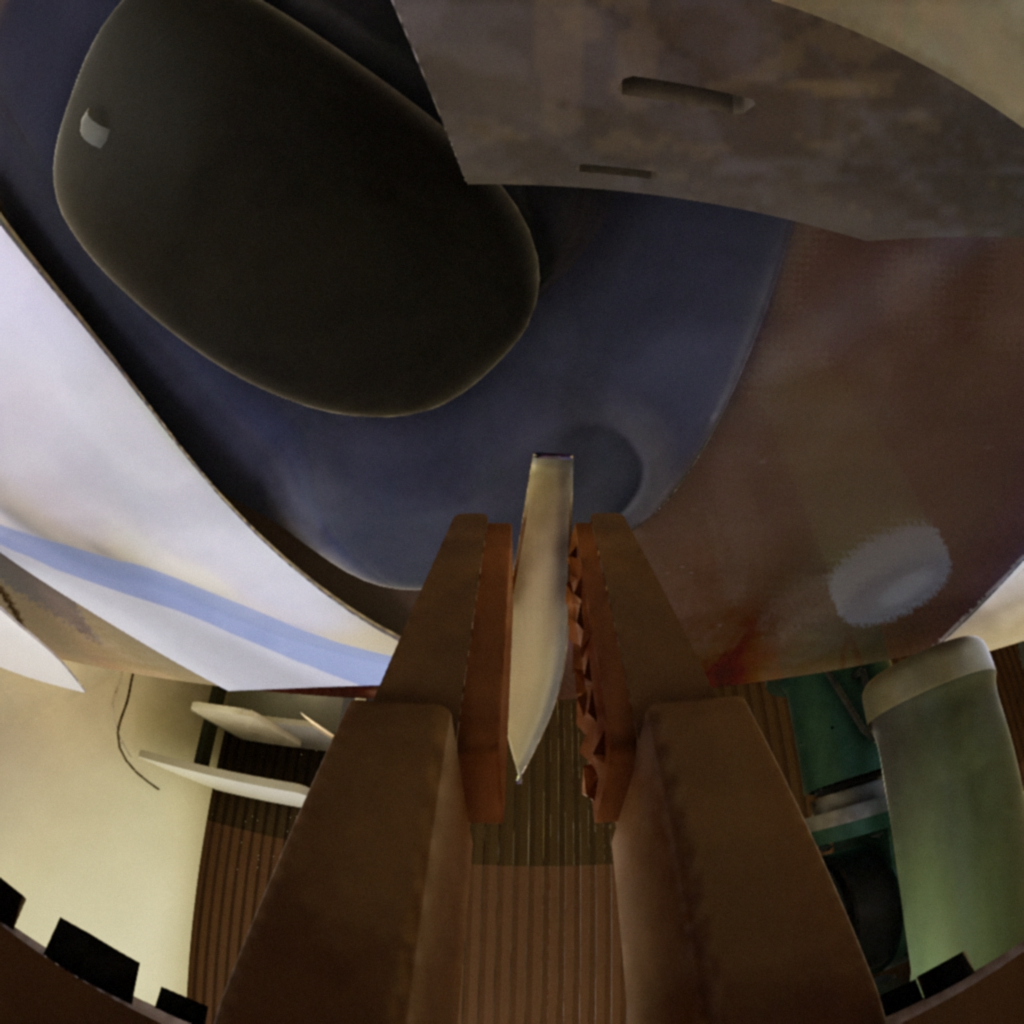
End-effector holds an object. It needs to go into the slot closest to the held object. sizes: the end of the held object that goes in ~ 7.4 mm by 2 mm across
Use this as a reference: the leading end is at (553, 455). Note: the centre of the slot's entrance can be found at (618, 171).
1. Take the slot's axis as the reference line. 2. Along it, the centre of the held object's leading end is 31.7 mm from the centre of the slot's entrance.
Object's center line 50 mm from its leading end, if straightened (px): (534, 755)
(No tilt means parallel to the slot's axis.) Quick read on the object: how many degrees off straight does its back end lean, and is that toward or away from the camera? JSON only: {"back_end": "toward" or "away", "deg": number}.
{"back_end": "away", "deg": 7}
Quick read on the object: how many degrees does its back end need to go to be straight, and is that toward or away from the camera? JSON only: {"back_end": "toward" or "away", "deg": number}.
{"back_end": "toward", "deg": 7}
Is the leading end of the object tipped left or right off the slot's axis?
Right
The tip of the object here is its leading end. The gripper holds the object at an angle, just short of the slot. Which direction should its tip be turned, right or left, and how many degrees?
Left, 3 degrees
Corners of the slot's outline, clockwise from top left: (578, 163), (663, 172), (655, 179), (574, 171)
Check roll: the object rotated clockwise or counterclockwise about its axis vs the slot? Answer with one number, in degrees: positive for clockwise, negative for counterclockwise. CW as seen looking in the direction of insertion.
-1
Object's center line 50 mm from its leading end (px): (525, 724)
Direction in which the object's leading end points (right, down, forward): [0.05, -0.86, -0.51]
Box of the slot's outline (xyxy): [574, 163, 663, 179]
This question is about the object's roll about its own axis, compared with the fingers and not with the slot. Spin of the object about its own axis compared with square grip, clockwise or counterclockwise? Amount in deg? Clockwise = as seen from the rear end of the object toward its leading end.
0°
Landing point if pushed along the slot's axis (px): (563, 169)
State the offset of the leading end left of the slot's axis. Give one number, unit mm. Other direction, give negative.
5.8
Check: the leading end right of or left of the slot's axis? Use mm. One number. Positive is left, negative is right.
5.8
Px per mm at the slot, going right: 9.7
